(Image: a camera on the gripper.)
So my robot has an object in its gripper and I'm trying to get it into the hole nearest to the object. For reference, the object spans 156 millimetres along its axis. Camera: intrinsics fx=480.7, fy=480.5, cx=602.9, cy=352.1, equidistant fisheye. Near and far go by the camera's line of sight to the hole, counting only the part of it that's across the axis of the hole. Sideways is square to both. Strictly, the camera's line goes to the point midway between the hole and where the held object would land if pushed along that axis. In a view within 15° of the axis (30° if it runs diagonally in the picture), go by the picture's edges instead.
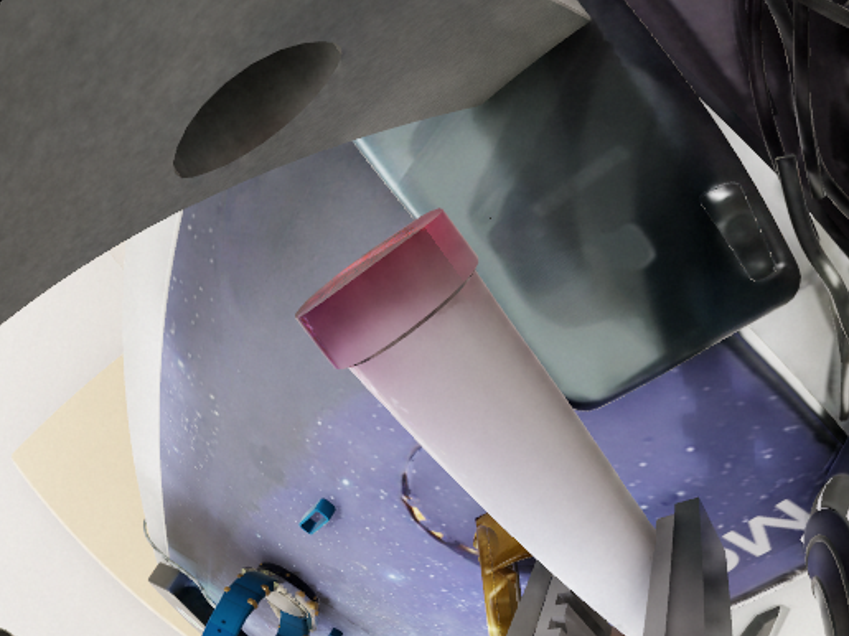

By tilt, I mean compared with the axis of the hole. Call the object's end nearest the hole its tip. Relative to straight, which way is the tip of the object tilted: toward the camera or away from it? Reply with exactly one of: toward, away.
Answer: toward

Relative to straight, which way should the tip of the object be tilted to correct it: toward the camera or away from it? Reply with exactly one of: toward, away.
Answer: away

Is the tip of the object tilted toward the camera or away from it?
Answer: toward

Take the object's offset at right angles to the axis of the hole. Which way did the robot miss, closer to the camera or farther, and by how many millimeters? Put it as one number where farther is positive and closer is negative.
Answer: +2.7 mm

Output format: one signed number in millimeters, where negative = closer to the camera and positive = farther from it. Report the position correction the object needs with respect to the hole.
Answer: -2.7

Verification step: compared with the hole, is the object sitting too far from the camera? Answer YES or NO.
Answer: YES

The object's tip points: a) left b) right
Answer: b

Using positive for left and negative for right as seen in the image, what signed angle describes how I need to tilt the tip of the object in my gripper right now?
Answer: 4.3°
